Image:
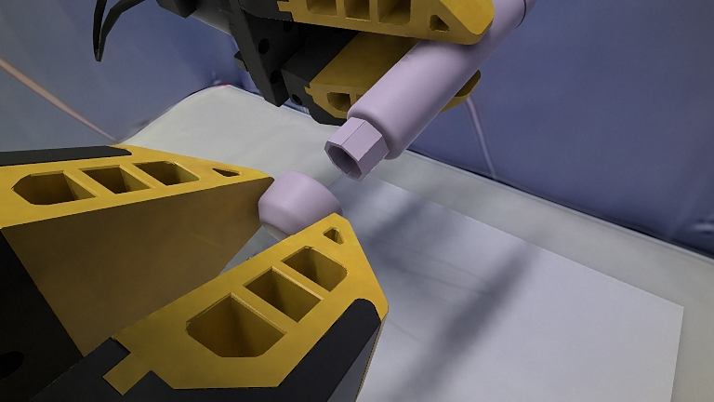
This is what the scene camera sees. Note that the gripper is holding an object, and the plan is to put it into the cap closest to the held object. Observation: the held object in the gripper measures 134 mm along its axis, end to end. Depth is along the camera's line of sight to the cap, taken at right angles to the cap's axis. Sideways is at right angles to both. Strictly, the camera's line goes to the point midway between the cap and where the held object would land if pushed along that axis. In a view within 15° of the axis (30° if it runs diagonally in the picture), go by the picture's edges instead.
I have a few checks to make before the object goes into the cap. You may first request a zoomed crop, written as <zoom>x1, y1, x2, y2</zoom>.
<zoom>210, 30, 480, 300</zoom>
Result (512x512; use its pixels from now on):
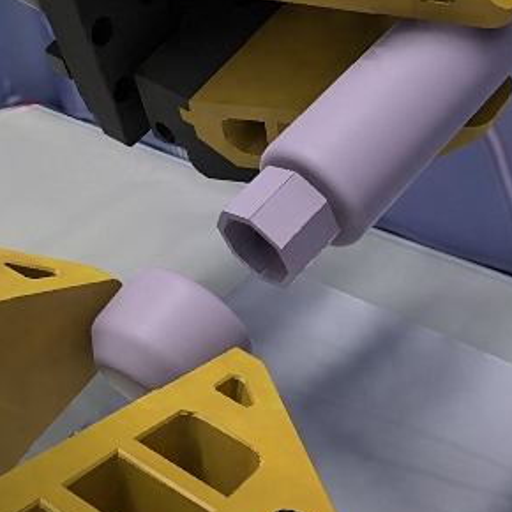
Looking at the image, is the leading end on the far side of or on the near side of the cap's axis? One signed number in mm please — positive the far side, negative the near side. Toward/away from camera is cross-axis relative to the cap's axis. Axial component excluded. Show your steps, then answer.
Leading end at (255, 251), cap at (197, 310)
Gap along the axis ≈ 14.7 mm
Pushed straight in, it lands at (202, 320)
Its miss has a component of 4.6 px to the far side
Scale that way ≈ 2.15 px/mm
Offset = 4.6 / 2.15 = 2.1 mm
Answer: 2.1
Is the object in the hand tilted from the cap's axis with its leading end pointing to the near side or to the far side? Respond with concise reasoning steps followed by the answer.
Leading end at (255, 251)
50 mm back along its center line: (432, 68)
If it were straight, that would be at (402, 58)
The difference has a component of 12.6 px to the near side
At about 4.03 px/mm, that's 12.6 / 4.03 = 3.1 mm
Its back end leans asin(3.1 / 50) = 4° that way, so its leading end points to the far side
Answer: far side
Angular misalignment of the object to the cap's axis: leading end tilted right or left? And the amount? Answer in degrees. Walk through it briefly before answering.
Leading end at (255, 251)
50 mm back along its center line: (432, 68)
If it were straight, that would be at (402, 58)
The difference has a component of 29.5 px right
At about 5.44 px/mm, that's 29.5 / 5.44 = 5.4 mm
Its back end leans asin(5.4 / 50) = 6° that way, so its leading end points left
Answer: left, 6°
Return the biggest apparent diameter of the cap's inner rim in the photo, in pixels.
122 px
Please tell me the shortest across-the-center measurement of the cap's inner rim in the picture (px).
40 px
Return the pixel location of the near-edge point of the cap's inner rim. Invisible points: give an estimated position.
(210, 293)
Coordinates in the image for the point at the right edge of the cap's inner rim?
(246, 348)
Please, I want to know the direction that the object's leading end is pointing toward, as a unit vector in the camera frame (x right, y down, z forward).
[-0.64, 0.70, -0.32]
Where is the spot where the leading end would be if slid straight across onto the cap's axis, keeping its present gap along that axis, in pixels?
(251, 241)
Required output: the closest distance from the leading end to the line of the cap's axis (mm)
2.5 mm
